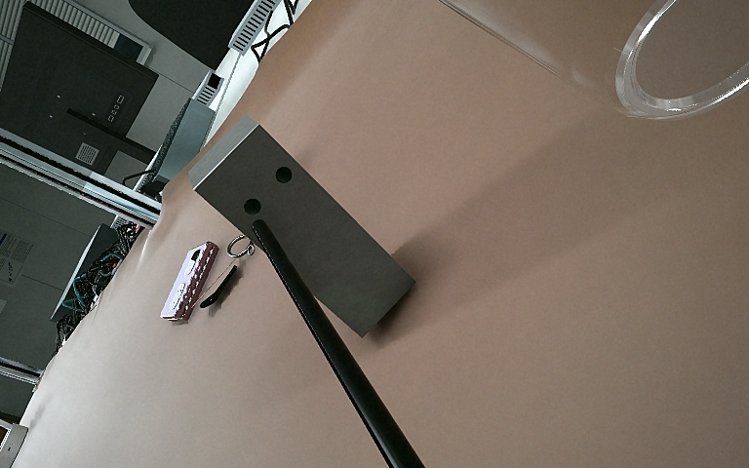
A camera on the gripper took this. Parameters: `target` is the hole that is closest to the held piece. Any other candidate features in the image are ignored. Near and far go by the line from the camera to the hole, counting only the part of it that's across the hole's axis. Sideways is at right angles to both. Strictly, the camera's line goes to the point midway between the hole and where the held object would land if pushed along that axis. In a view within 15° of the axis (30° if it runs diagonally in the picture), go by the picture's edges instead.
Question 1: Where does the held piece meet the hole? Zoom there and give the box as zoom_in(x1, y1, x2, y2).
zoom_in(190, 160, 290, 260)
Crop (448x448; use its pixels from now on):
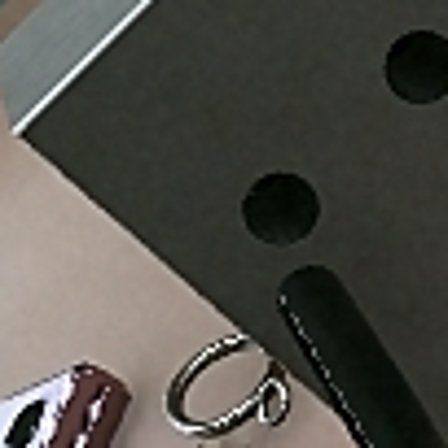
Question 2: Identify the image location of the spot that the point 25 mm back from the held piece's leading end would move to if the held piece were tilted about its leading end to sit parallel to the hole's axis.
[362, 382]
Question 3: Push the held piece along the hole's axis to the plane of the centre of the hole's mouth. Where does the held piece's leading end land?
[267, 225]
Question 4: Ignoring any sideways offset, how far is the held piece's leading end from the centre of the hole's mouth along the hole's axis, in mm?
26 mm
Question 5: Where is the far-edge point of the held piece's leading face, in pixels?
[327, 324]
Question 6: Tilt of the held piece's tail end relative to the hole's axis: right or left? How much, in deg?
0°
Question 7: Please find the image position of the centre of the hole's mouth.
[281, 209]
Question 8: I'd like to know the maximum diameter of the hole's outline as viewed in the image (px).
77 px
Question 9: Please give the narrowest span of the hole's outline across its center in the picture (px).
73 px
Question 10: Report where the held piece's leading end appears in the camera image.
[311, 298]
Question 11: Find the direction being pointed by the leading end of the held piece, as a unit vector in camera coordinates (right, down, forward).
[-0.38, -0.36, 0.86]
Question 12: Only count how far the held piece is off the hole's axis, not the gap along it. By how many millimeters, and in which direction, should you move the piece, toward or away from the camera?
1 mm toward the camera
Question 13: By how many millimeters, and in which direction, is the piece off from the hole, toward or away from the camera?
1 mm away from the camera
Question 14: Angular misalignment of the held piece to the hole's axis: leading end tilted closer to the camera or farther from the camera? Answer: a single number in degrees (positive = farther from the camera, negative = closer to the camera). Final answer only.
-6
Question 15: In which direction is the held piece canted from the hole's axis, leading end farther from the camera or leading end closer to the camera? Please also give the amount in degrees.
closer, 6°
